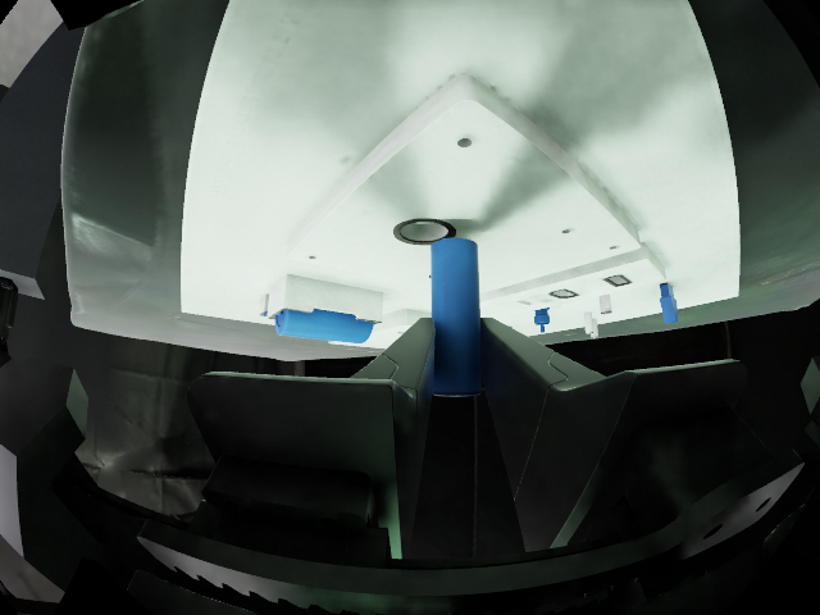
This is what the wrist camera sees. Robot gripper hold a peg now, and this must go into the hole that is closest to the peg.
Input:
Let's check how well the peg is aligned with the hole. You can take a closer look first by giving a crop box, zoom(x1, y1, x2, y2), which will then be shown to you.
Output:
zoom(270, 170, 530, 430)
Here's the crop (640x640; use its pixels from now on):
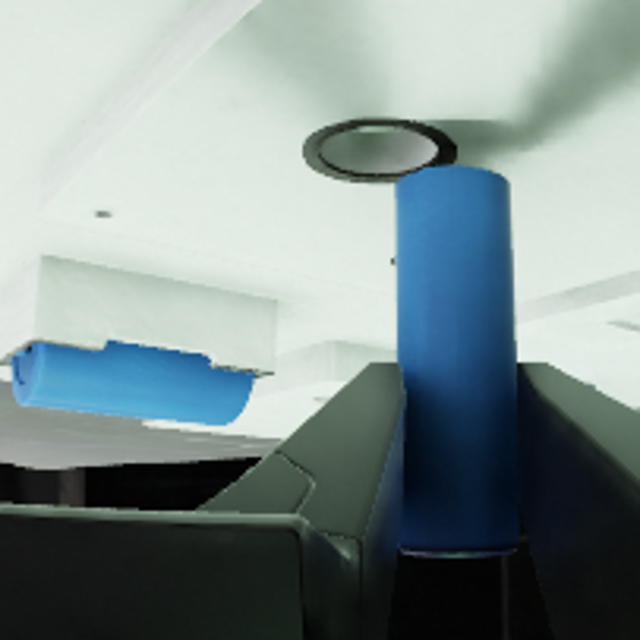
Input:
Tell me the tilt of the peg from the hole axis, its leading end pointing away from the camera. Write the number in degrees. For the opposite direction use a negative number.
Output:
-5
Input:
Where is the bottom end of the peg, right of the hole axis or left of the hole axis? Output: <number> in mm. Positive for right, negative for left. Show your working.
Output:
Leading end at (452, 183), hole at (378, 154)
Gap along the axis ≈ 6.1 mm
Pushed straight in, it lands at (450, 143)
Its miss has a component of 72.7 px right
Scale that way ≈ 7.06 px/mm
Offset = 72.7 / 7.06 = 10.3 mm
Answer: +10.3
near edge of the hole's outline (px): (374, 126)
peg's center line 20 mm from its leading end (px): (456, 327)
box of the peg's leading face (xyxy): [394, 163, 510, 201]
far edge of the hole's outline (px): (381, 178)
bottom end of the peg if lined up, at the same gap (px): (378, 193)
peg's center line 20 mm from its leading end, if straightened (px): (457, 325)
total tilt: 5°
